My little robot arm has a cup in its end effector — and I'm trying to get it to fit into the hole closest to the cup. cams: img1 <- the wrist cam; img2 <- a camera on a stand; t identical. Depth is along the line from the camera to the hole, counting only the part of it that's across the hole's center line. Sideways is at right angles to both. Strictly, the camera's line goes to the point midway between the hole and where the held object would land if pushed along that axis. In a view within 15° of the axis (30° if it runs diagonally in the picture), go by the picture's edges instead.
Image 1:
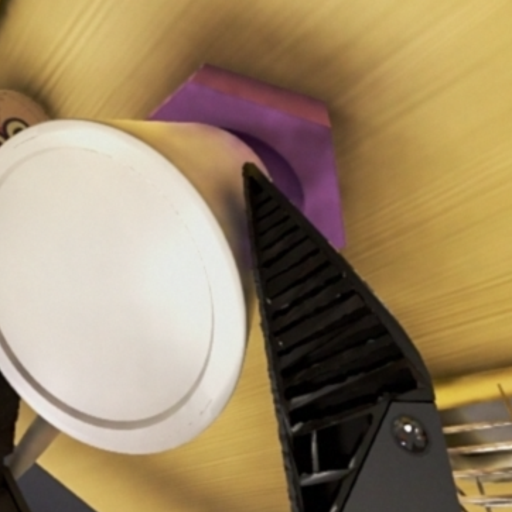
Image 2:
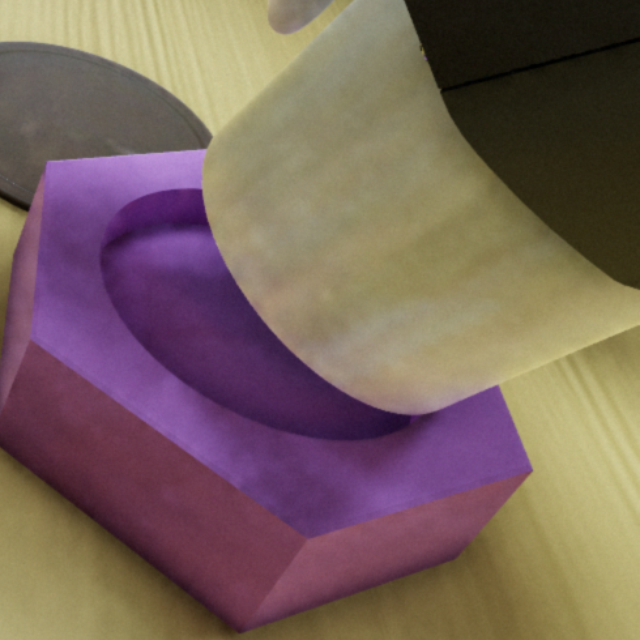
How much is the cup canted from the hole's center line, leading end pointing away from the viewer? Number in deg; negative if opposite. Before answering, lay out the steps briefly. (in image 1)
Leading end at (195, 201)
50 mm back along its center line: (150, 236)
If it were straight, that would be at (164, 280)
The difference has a component of 28.9 px toward the viewer
At about 1.97 px/mm, that's 28.9 / 1.97 = 14.7 mm
Its back end leans asin(14.7 / 50) = 17° that way, so its leading end points away from the viewer
Answer: 17
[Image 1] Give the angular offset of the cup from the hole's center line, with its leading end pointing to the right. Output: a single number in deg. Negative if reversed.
11
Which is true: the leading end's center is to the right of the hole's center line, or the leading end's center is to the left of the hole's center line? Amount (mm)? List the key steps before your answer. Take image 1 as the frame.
Leading end at (195, 201), hole at (220, 198)
Gap along the axis ≈ 13.3 mm
Pushed straight in, it lands at (200, 187)
Its miss has a component of 22.5 px to the left
Scale that way ≈ 1.99 px/mm
Offset = 22.5 / 1.99 = 11.3 mm
Answer: Left, 11.3 mm
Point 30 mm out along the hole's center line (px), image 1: (209, 236)
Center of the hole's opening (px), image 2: (266, 298)
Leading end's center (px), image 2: (333, 258)
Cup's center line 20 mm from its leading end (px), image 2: (400, 212)
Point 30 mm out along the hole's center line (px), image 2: (321, 201)
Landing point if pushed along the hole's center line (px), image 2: (308, 299)
